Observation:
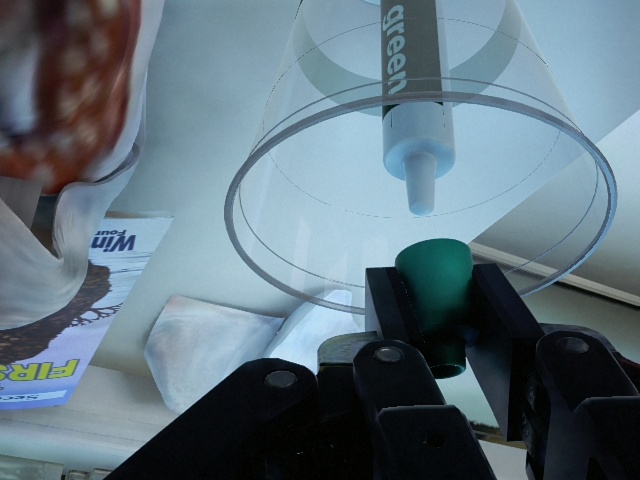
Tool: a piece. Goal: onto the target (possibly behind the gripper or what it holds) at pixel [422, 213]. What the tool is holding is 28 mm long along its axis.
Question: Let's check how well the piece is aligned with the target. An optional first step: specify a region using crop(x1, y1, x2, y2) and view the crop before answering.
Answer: crop(310, 170, 560, 420)
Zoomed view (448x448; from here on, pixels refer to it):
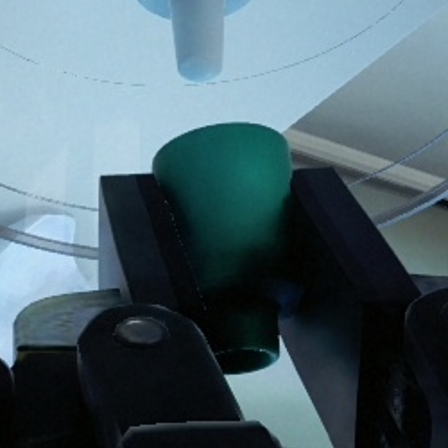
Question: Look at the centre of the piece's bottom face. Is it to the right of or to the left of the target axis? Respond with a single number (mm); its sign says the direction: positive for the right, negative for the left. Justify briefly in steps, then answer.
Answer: Leading end at (218, 152), target at (201, 77)
Gap along the axis ≈ 11.7 mm
Pushed straight on, it lands at (213, 76)
Its miss has a component of 12.5 px to the right
Scale that way ≈ 7.71 px/mm
Offset = 12.5 / 7.71 = 1.6 mm
Final answer: 1.6
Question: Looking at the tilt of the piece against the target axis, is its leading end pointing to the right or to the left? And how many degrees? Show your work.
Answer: Leading end at (218, 152)
20 mm back along its center line: (231, 301)
If it were straight, that would be at (228, 296)
The difference has a component of 2.9 px to the right
At about 8.52 px/mm, that's 2.9 / 8.52 = 0.3 mm
Its tail end leans asin(0.3 / 20) = 1° that way, so its leading end points to the left
Final answer: 1 degree left
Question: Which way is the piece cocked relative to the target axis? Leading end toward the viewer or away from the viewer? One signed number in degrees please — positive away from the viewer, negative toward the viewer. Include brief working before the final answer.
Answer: Leading end at (218, 152)
20 mm back along its center line: (231, 301)
If it were straight, that would be at (228, 296)
The difference has a component of 5.7 px away from the viewer
At about 3.67 px/mm, that's 5.7 / 3.67 = 1.6 mm
Its tail end leans asin(1.6 / 20) = 5° that way, so its leading end points toward the viewer
Final answer: -5
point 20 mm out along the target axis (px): (209, 210)
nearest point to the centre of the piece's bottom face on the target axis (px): (205, 153)
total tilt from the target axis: 5 degrees
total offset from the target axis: 1.6 mm
